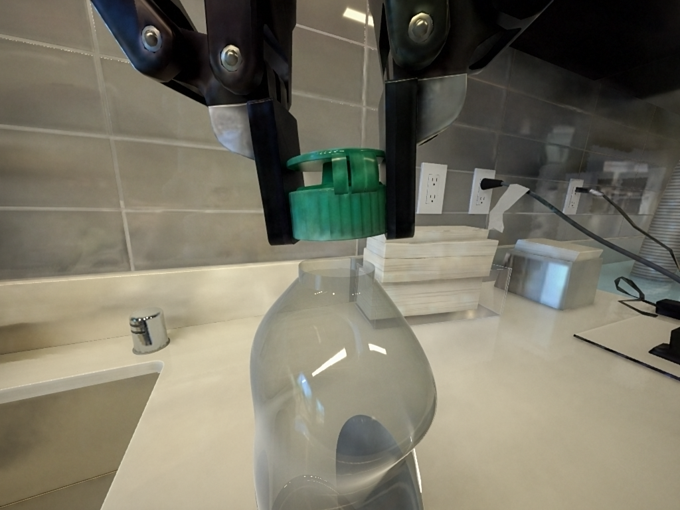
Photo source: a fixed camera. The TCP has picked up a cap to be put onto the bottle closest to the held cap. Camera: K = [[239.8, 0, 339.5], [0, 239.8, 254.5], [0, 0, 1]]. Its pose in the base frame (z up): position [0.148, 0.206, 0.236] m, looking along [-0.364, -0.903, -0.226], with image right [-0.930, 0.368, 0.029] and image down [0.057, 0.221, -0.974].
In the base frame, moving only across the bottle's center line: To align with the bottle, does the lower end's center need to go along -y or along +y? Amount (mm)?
+y, 1 mm

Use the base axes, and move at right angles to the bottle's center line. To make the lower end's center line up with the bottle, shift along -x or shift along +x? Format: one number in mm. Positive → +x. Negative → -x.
2

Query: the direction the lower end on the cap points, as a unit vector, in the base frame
[-0.10, 0.03, -0.99]

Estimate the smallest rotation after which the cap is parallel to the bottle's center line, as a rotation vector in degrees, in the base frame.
[-2, -6, 0]

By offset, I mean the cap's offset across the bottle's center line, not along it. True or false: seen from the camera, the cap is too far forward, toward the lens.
False

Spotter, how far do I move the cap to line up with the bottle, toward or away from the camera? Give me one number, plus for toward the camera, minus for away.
+2 mm

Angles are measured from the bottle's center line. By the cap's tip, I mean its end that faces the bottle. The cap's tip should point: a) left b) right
a

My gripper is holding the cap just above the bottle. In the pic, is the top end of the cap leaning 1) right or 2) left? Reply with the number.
2

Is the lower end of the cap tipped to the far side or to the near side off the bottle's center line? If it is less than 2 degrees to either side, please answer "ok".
ok

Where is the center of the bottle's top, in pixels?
(336, 278)

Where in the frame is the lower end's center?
(342, 231)

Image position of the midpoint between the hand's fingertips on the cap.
(343, 237)

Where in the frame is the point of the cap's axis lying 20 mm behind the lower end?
(337, 161)

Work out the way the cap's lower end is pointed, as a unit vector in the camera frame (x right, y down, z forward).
[0.08, 0.97, 0.24]

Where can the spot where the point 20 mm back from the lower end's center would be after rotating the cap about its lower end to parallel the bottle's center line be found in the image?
(344, 161)

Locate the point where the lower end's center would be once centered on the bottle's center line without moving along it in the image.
(337, 232)

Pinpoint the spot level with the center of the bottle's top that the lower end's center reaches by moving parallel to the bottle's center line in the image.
(341, 276)
